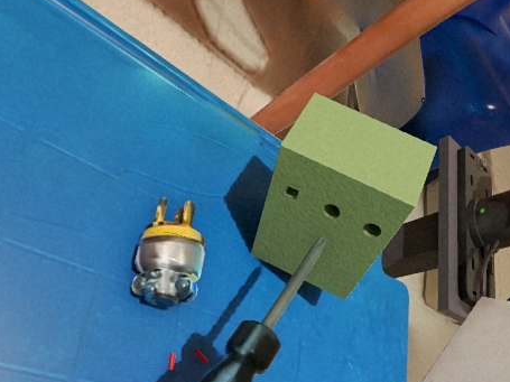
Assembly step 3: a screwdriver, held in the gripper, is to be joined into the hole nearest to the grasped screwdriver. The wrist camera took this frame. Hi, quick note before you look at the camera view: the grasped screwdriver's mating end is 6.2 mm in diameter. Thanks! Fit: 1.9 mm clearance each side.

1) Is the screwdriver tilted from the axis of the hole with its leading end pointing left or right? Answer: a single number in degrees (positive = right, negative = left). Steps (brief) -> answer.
Leading end at [324, 236]
50 mm back along its center line: [281, 304]
If it were straight, that would be at [289, 309]
The difference has a component of 9.8 px left
At about 2.11 px/mm, that's 9.8 / 2.11 = 4.6 mm
Its tail end leans asin(4.6 / 50) = 5° that way, so its leading end points right
=> 5

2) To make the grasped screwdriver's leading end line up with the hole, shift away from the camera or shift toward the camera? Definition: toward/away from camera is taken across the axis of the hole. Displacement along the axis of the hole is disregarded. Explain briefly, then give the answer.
Leading end at [324, 236], hole at [331, 211]
Gap along the axis ≈ 16.4 mm
Pushed straight in, it lands at [334, 216]
Its miss has a component of 3.0 px away from the camera
Scale that way ≈ 1.34 px/mm
Offset = 3.0 / 1.34 = 2.2 mm
=> toward

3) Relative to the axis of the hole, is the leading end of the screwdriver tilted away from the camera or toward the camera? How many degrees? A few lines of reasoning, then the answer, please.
If it were straight, the screwdriver would be seen about 48° from end-on
It's seen about 48° from end-on
Its tail end leans 48 - 48 = 0°
=> 0°

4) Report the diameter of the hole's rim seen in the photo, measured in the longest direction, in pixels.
18 px

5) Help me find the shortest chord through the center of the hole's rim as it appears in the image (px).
13 px

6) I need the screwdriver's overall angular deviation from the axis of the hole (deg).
5°

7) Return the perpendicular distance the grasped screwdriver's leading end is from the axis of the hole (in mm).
3.7 mm
